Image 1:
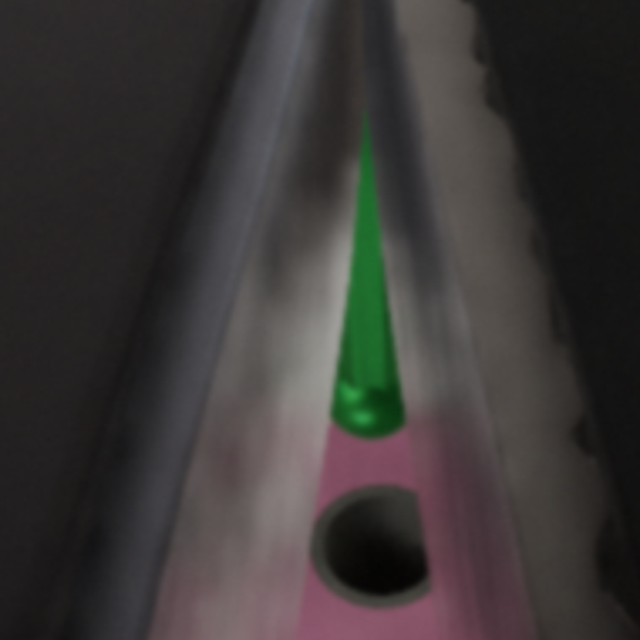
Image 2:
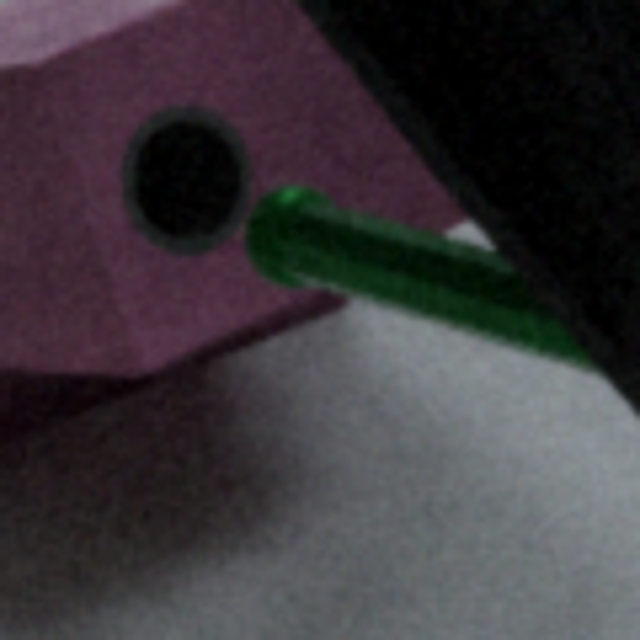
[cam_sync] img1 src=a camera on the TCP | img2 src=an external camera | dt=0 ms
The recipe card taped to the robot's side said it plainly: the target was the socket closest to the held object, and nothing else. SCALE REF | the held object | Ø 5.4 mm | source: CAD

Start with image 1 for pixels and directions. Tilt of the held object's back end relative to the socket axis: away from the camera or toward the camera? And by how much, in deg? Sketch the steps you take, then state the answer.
If it were straight, the held object would be seen about 38° from end-on
It's seen about 48° from end-on
Its back end leans 48 - 38 = 10° away from the camera, so its leading end points toward the camera
So: away, 10°

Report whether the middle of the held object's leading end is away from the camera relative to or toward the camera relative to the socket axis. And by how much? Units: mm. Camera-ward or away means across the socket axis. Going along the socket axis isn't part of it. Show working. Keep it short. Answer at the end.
Image 1: leading end at [372, 426], socket at [381, 544]
Image 2: leading end at [268, 228], socket at [187, 180]
Let g be the gap along the axis, d the offset away from image 1's camera, and s the offset to the right in image 1
s ≈ -0.2 mm
In image 1 it looks 6.1 mm out along the axis: 0.58 g + 0.82 d = 6.1
In image 2 it looks 2.6 mm across the axis (down is positive): 0.96 d + 0.29 s = 2.6
Solving: g = 6.6 mm, d = 2.8 mm
So: away, 2.8 mm

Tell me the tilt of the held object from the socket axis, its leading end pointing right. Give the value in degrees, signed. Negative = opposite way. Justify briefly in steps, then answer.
Leading end at [372, 426]
10 mm back along its center line: [367, 279]
If it were straight, that would be at [366, 302]
The difference has a component of 1.4 px right
At about 19.33 px/mm, that's 1.4 / 19.33 = 0.1 mm
Its back end leans asin(0.1 / 10) = 1° that way, so its leading end points left
So: -1
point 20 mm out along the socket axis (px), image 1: [371, 300]
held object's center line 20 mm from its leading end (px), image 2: [486, 294]
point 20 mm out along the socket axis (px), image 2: [381, 176]
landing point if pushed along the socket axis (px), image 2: [206, 228]
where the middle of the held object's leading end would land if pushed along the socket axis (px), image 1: [375, 502]

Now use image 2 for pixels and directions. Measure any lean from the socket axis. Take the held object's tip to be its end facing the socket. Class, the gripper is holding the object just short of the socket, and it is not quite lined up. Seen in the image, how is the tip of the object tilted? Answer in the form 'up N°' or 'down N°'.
up 9°
